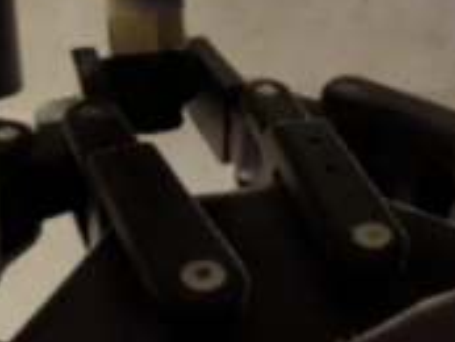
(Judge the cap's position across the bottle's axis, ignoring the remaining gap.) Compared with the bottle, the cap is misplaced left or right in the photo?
Left
